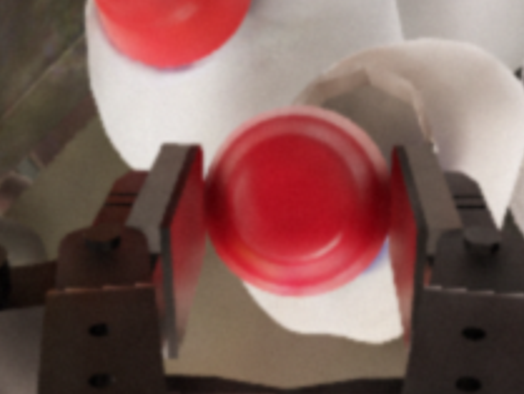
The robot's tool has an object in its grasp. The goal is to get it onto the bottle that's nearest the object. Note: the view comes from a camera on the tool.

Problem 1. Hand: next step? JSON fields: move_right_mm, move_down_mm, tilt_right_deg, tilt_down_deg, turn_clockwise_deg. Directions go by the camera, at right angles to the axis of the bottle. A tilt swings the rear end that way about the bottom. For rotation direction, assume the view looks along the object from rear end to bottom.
{"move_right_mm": 10.8, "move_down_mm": -13.1, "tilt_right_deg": -8, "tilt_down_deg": -9, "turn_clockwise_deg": 0}
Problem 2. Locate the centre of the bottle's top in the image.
(358, 133)
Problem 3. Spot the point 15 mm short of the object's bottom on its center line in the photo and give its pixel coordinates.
(294, 200)
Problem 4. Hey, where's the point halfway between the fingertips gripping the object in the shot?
(296, 208)
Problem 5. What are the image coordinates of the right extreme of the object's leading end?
(393, 198)
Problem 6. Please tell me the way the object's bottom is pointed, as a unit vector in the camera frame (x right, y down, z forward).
[0.05, 0.09, 1.00]
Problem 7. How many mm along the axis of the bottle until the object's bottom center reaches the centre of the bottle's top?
Unclear from nearly end-on: about 0 to 6 mm. A side view would settle it.
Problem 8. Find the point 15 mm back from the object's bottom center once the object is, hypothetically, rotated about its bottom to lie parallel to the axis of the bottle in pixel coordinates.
(281, 187)
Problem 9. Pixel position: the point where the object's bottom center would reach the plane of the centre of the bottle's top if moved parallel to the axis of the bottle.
(301, 204)
